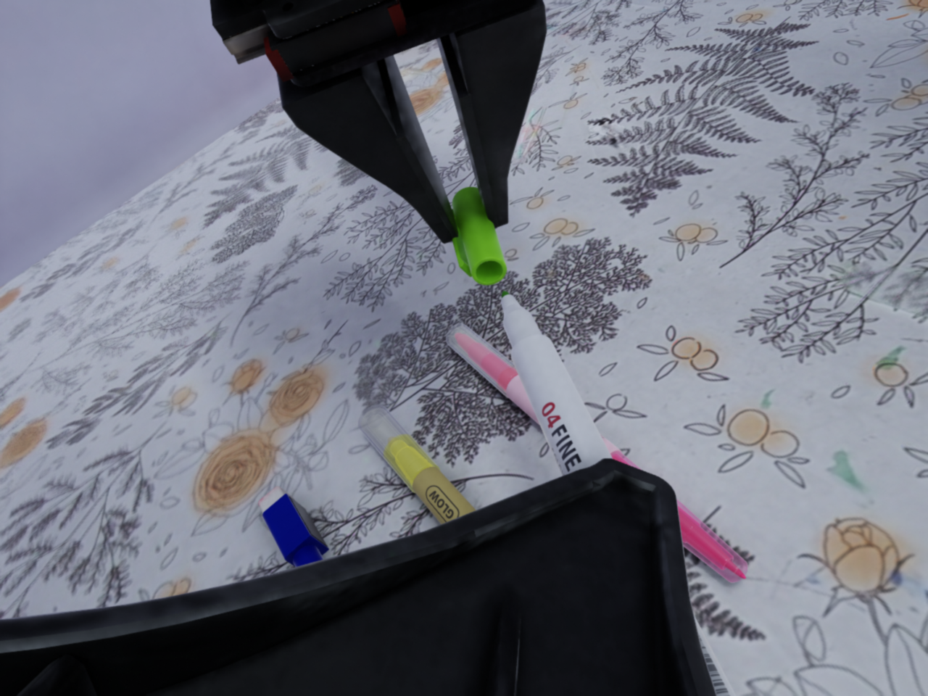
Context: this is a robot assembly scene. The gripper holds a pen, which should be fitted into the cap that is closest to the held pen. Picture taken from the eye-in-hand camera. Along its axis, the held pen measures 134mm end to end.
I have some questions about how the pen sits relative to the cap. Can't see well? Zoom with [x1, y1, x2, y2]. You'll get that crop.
[350, 130, 650, 430]
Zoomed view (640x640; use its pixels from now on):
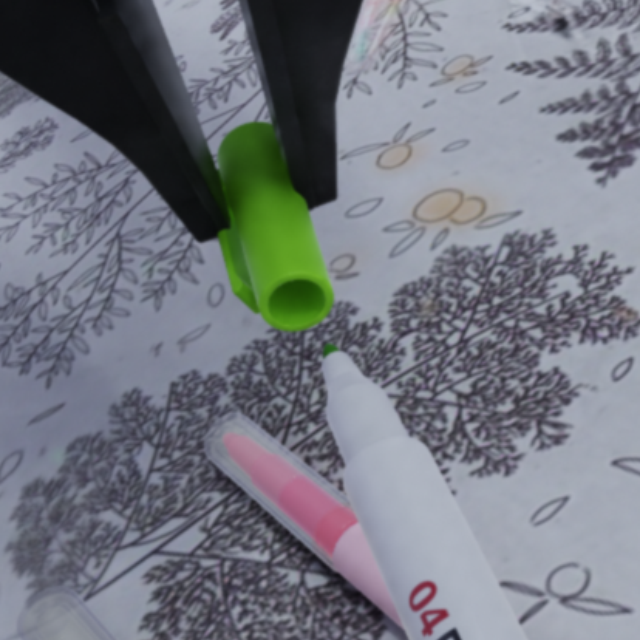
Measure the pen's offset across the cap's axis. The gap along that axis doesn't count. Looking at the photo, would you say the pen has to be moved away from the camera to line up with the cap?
Yes
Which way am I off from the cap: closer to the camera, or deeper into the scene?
Closer to the camera.
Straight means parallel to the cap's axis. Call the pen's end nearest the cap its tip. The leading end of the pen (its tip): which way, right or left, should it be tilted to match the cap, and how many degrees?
Right, 5.6°
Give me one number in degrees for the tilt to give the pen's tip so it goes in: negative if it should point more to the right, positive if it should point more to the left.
-5.6°
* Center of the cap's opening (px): (296, 302)
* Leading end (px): (327, 345)
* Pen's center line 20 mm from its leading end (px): (376, 449)
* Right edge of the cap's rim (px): (324, 294)
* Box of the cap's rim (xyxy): [268, 279, 324, 325]
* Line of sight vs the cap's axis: 39.0 degrees
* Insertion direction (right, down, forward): [-0.14, -0.70, 0.70]
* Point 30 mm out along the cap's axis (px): (336, 443)
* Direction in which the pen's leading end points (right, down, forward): [-0.23, -0.66, 0.72]
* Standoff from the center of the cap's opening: 26.3 mm
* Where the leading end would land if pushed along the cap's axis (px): (291, 225)
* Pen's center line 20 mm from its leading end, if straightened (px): (360, 457)
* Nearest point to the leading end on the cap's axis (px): (331, 424)
